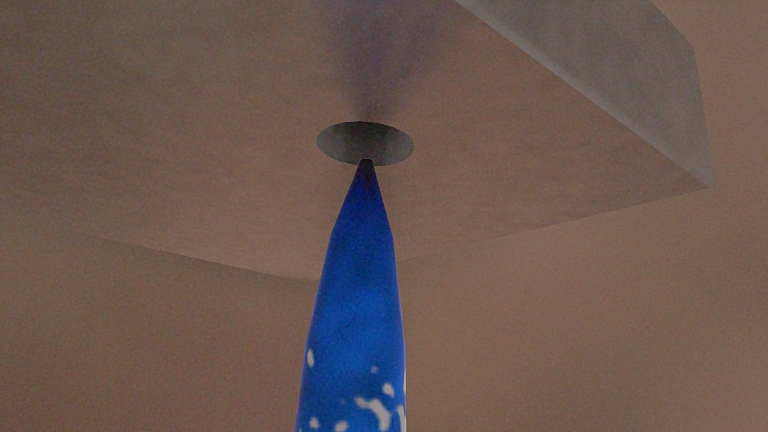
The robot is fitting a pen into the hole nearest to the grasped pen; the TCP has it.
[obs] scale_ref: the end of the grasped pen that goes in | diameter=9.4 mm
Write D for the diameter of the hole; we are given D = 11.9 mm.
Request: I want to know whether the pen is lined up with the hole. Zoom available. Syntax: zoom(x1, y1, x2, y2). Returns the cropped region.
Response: zoom(170, 52, 550, 432)
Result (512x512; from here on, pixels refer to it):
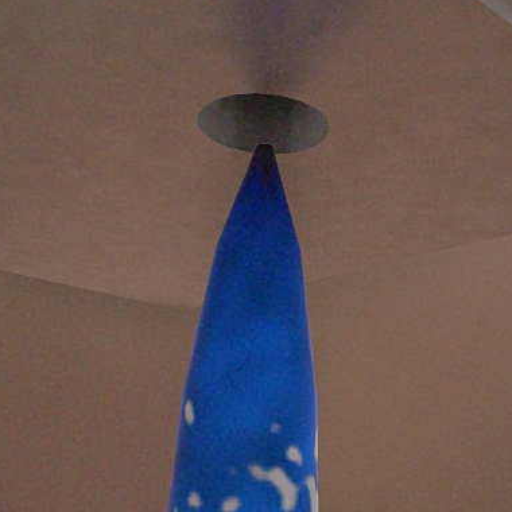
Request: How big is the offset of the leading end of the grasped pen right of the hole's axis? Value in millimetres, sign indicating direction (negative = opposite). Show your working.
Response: Leading end at [264, 147], hole at [263, 126]
Gap along the axis ≈ 2.1 mm
Pushed straight in, it lands at [266, 126]
Its miss has a component of 2.7 px right
Scale that way ≈ 11.05 px/mm
Offset = 2.7 / 11.05 = 0.2 mm
So: 0.2
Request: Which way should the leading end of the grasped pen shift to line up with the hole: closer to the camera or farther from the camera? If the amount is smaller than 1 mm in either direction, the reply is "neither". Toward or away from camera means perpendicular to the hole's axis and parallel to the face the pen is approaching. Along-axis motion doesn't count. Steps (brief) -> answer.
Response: Leading end at [264, 147], hole at [263, 126]
Gap along the axis ≈ 2.1 mm
Pushed straight in, it lands at [266, 126]
Its miss has a component of 0.0 px farther from the camera
Scale that way ≈ 4.97 px/mm
Offset = 0.0 / 4.97 = 0.0 mm
So: neither
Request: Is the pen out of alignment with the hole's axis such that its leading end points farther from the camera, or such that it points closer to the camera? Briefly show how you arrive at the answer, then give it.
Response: If it were straight, the pen would be seen about 65° from end-on
It's seen about 60° from end-on
Its back end leans 65 - 60 = 5° closer to the camera, so its leading end points farther from the camera
So: farther
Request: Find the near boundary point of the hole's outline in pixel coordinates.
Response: [265, 93]
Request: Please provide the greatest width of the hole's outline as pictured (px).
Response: 132
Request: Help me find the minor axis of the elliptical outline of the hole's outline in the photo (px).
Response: 60
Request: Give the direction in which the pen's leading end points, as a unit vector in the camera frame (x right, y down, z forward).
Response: [0.04, -0.91, 0.41]
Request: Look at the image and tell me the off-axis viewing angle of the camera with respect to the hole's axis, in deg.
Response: 63
